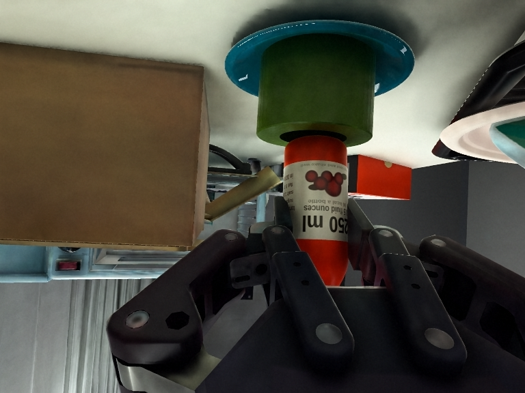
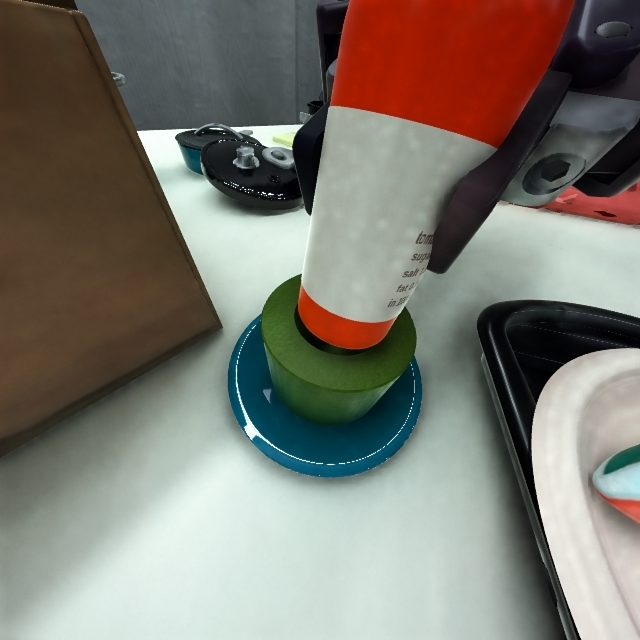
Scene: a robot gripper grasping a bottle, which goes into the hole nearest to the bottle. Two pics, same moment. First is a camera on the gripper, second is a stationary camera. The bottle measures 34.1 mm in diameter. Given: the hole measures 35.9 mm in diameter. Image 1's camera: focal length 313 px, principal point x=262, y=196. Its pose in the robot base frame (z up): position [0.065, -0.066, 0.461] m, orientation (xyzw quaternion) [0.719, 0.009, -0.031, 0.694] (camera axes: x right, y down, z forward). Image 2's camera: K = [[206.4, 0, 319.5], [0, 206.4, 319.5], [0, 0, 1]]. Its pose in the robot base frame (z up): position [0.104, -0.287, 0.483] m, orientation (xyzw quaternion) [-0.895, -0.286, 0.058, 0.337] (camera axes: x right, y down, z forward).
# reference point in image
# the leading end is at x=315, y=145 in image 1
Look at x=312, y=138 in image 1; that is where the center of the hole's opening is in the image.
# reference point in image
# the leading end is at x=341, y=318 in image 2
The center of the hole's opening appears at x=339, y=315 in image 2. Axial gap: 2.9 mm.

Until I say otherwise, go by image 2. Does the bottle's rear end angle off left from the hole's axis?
no

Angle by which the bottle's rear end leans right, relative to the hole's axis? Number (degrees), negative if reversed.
4.2

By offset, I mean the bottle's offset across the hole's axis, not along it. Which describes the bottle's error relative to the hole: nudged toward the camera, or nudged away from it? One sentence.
It's nudged toward the camera.
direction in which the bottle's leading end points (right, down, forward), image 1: [0.04, -0.98, 0.20]
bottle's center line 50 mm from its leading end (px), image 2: x=403, y=148
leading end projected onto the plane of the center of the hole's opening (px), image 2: x=340, y=323
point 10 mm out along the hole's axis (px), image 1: x=311, y=156
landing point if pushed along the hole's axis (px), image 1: x=315, y=139
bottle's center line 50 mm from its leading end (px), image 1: x=314, y=235

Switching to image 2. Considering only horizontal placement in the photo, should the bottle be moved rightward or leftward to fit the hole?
It should be moved leftward.

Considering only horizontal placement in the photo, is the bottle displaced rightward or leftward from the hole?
It's displaced rightward.
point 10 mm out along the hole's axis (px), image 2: x=344, y=297

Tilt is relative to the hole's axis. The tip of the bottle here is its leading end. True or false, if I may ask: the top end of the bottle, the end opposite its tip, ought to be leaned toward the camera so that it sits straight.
True

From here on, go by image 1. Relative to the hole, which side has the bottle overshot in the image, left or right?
Right

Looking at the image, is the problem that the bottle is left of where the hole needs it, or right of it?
It's right of it.
